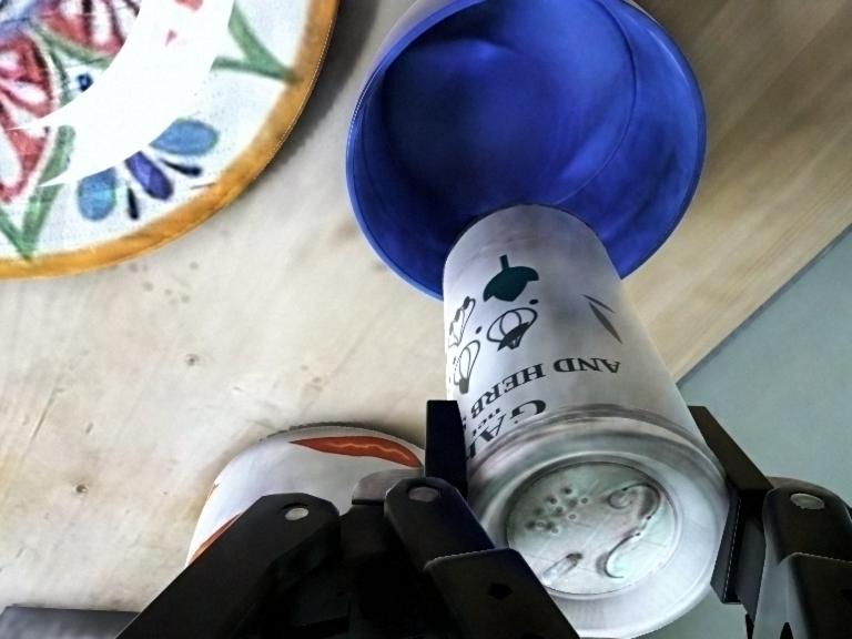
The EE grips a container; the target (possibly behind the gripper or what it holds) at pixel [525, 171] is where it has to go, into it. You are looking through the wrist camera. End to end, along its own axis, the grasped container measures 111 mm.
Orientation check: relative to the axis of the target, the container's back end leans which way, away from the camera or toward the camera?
Toward

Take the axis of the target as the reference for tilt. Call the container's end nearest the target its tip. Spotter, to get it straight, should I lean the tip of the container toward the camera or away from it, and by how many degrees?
Toward the camera, 10°

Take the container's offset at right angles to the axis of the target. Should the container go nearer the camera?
Yes

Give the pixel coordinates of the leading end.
(526, 282)

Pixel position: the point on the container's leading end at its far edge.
(543, 353)

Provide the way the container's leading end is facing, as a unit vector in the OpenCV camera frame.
[0.01, -0.46, 0.89]

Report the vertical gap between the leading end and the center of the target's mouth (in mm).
24.5 mm

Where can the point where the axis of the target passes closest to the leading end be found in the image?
(535, 212)

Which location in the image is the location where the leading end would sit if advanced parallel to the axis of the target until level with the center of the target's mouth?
(516, 238)
